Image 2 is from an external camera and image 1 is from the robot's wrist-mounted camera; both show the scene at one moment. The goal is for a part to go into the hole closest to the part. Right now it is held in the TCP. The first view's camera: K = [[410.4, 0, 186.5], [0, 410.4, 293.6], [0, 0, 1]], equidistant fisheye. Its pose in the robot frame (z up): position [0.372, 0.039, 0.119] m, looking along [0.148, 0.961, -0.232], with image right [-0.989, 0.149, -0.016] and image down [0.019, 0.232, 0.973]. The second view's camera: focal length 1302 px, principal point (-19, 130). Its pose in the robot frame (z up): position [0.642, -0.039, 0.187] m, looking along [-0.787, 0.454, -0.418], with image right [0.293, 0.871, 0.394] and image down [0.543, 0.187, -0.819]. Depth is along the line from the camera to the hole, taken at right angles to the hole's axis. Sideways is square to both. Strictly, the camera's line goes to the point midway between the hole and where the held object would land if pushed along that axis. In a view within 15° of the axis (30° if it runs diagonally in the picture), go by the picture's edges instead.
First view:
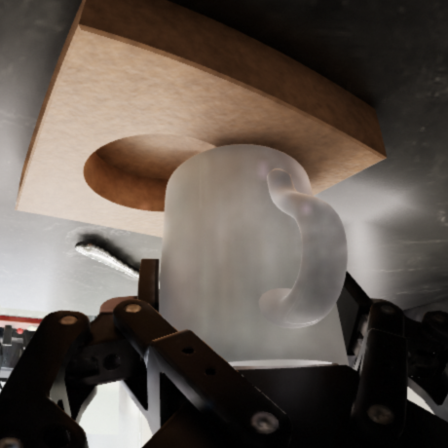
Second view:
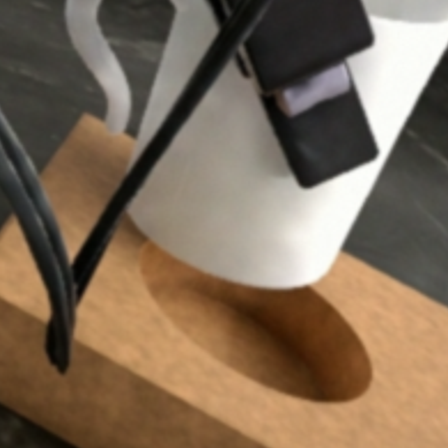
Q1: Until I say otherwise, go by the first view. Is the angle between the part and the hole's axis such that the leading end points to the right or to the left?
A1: Left

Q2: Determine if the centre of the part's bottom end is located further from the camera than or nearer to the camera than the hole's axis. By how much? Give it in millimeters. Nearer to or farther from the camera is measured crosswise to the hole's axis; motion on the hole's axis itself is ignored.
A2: 1.0 mm further

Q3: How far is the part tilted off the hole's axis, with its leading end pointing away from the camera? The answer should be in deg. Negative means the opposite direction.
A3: 8

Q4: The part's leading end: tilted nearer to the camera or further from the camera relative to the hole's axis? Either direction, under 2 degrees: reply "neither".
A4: Further
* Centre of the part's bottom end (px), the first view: (237, 189)
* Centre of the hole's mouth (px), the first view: (161, 179)
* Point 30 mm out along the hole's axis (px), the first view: (159, 241)
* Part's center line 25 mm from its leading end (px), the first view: (241, 237)
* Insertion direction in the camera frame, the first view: [0.02, -0.97, 0.23]
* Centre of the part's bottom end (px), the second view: (223, 227)
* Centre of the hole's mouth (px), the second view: (255, 311)
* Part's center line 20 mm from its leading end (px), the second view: (247, 169)
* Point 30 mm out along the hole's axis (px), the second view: (309, 225)
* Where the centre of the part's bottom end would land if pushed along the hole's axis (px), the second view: (216, 239)
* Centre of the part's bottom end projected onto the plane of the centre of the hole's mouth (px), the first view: (237, 180)
